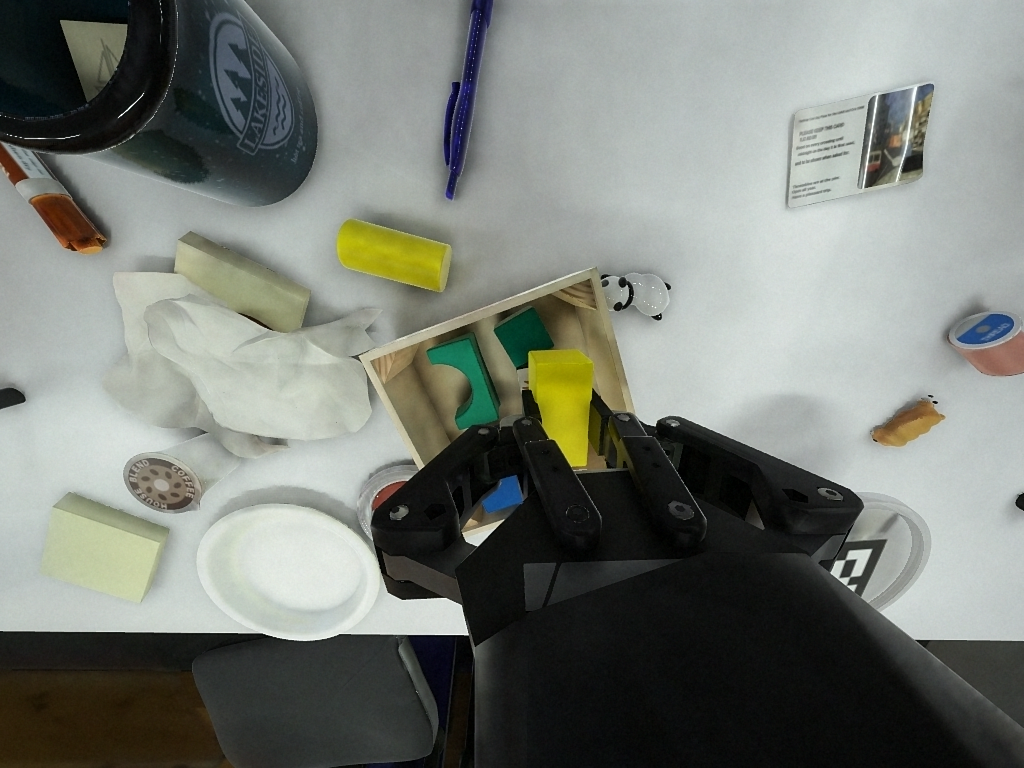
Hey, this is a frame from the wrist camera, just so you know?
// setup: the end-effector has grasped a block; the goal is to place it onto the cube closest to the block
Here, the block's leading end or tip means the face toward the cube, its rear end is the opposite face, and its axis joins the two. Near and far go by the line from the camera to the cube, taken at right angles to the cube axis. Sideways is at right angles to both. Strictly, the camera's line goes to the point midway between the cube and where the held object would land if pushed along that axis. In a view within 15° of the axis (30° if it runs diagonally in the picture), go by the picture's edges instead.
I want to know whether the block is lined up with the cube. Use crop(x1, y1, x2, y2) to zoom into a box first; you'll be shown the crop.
crop(460, 330, 610, 480)
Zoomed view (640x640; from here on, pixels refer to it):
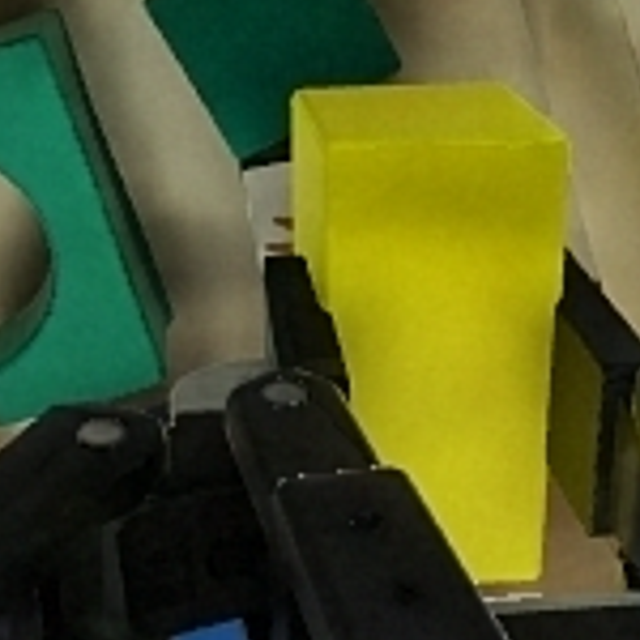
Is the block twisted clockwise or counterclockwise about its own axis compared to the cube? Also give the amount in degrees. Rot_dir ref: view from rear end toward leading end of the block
Clockwise, 9 degrees
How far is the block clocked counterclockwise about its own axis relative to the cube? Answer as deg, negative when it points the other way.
-9
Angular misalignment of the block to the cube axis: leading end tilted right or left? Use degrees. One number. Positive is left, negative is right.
-1
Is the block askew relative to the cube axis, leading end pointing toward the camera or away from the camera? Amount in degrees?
Toward, 2 degrees
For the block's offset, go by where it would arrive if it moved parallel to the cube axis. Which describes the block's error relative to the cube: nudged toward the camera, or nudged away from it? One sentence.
It's nudged away from the camera.
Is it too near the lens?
No
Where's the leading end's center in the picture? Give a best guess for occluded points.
(394, 289)
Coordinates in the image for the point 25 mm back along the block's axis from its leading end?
(427, 365)
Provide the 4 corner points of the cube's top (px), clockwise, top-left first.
(238, 168), (439, 129), (465, 315), (274, 352)
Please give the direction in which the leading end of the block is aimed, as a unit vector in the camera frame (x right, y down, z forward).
[-0.03, -0.33, 0.94]
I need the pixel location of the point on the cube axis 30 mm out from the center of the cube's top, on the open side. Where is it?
(385, 313)
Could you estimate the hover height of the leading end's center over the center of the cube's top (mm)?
17.2 mm
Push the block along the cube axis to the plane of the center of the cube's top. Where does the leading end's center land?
(376, 251)
